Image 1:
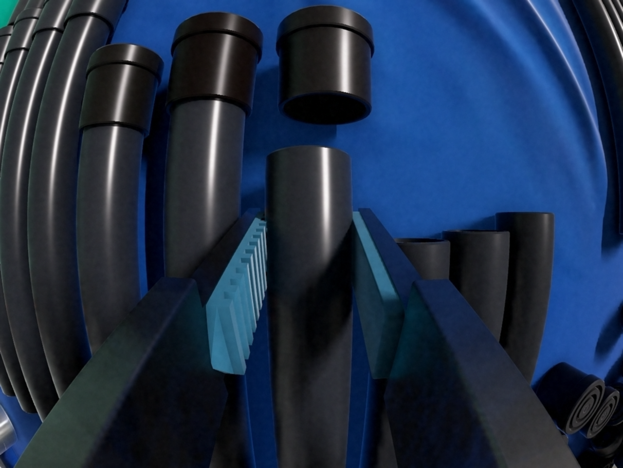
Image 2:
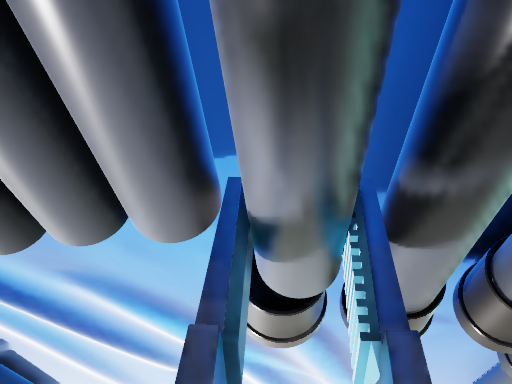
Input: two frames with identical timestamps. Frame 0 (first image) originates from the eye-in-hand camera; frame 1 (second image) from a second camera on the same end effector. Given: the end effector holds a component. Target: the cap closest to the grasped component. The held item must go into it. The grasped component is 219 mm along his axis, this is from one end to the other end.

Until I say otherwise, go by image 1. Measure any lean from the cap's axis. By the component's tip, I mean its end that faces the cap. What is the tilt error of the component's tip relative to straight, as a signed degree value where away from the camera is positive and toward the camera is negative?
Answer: +4°
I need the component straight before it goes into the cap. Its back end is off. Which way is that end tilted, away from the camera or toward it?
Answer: Toward the camera.
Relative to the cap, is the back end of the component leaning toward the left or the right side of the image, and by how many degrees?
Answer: Toward the right side, 2 degrees
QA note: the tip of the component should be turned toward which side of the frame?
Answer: Right
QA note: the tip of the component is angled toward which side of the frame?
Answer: Left
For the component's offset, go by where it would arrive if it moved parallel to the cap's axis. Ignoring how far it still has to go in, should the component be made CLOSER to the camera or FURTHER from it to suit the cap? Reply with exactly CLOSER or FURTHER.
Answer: FURTHER
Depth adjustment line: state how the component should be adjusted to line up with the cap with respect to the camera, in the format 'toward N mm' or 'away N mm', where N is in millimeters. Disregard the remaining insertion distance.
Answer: away 1.9 mm
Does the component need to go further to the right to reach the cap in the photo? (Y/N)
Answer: Y
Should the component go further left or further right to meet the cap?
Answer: right
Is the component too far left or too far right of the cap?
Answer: left
